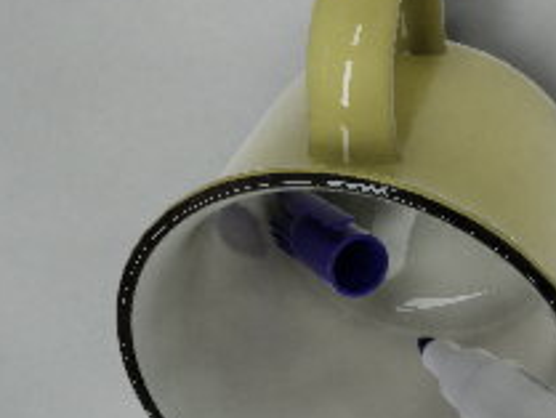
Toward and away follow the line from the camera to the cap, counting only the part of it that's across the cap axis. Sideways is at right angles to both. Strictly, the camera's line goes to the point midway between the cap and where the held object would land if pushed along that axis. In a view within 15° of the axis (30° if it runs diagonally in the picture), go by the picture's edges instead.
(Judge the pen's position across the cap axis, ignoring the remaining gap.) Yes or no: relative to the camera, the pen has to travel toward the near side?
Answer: Yes

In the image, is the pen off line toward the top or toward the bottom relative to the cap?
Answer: Toward the bottom
